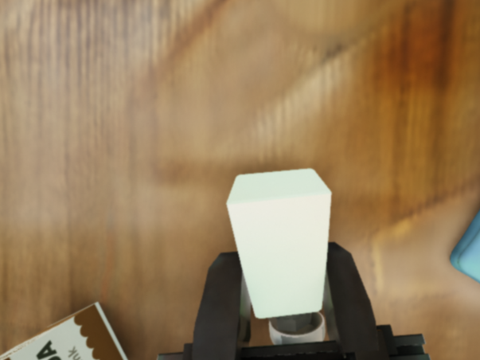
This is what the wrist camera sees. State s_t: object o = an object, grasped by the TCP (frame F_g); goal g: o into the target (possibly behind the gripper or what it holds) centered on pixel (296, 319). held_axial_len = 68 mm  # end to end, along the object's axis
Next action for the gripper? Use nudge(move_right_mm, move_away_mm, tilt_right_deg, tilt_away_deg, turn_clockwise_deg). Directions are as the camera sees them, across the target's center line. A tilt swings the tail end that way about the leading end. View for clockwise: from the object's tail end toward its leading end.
nudge(3.0, 0.4, 0, 15, 0)
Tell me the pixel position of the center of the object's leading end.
(289, 313)
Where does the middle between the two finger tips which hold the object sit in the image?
(282, 252)
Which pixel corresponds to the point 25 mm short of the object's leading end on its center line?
(286, 272)
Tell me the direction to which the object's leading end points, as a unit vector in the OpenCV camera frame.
[0.09, 0.91, 0.40]
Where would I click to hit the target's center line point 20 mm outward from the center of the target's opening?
(293, 281)
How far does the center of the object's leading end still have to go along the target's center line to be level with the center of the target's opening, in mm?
3 mm
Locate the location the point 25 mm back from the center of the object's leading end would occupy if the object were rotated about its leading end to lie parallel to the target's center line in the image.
(286, 265)
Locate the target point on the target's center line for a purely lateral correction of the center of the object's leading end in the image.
(295, 313)
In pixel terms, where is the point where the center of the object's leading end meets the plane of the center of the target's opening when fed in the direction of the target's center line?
(290, 320)
